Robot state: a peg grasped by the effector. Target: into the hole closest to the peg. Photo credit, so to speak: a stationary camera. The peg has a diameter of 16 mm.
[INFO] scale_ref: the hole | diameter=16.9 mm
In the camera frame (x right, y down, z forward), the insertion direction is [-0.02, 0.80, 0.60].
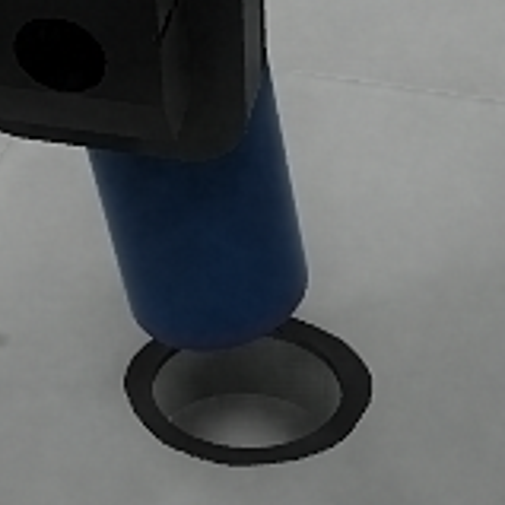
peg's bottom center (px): (218, 288)
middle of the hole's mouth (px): (247, 385)
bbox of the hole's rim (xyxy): [151, 326, 341, 447]
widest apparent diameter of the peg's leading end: 182 px
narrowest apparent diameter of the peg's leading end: 126 px
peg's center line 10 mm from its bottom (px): (199, 205)
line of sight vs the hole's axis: 51°
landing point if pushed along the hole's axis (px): (216, 375)

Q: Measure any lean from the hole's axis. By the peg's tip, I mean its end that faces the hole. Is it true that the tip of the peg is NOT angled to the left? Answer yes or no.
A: yes

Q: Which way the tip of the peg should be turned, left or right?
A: It should be turned to the left.

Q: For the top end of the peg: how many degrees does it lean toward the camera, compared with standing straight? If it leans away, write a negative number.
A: +8°

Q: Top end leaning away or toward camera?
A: toward

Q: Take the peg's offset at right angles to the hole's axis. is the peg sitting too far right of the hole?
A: no

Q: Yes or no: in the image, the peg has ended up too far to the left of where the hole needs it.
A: Yes

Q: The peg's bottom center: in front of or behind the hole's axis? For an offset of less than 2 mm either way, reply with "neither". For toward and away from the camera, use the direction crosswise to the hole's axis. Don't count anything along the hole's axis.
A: neither
